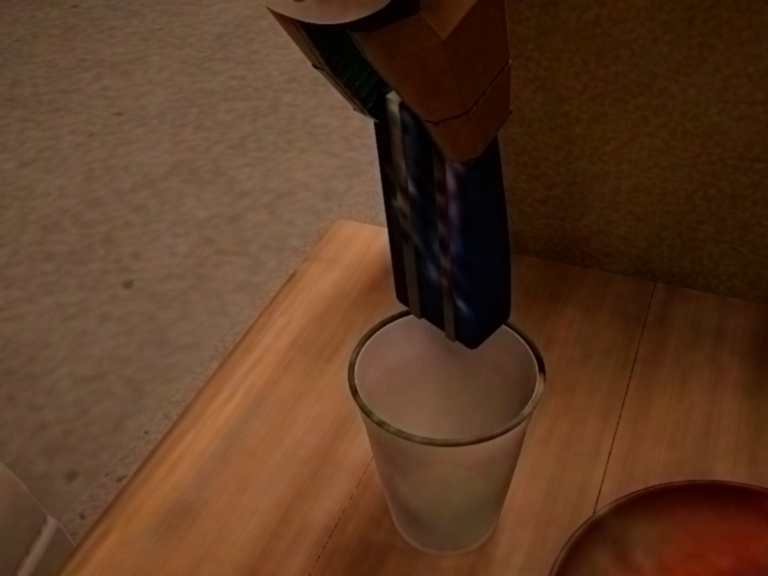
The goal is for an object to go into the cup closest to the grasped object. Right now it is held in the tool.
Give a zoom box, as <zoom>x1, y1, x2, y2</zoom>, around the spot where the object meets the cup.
<zoom>190, 80, 620, 510</zoom>
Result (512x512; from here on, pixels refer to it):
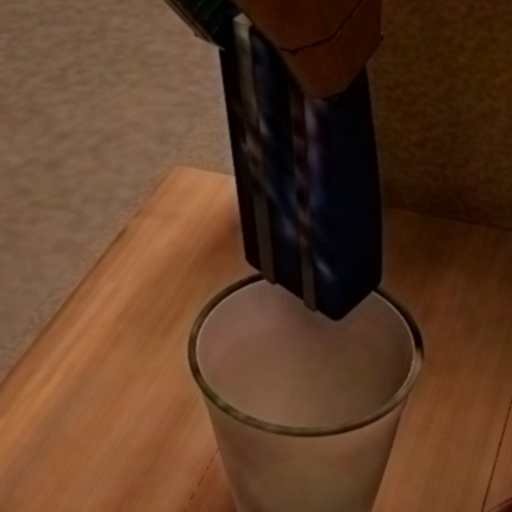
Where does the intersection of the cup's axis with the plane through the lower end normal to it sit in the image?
(305,305)
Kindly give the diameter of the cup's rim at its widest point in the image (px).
221
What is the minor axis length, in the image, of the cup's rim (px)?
156
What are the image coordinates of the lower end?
(312,274)
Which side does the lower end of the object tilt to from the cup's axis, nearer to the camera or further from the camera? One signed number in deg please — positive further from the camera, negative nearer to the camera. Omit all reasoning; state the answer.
7.5
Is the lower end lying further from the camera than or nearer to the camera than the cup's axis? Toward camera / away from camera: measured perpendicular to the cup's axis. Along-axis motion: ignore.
further
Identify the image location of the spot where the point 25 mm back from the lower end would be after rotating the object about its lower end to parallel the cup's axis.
(312,230)
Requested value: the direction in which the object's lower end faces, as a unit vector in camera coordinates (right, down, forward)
[0.10, 0.68, 0.73]
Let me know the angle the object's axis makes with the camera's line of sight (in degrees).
41.3
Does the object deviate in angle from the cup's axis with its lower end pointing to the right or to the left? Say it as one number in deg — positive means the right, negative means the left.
2.6
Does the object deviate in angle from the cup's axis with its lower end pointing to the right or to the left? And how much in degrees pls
2.6° right
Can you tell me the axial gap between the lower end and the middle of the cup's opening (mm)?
21.9
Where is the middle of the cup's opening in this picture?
(304,341)
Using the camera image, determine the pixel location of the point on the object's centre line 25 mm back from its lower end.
(309,236)
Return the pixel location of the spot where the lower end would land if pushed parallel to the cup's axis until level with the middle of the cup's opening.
(311,309)
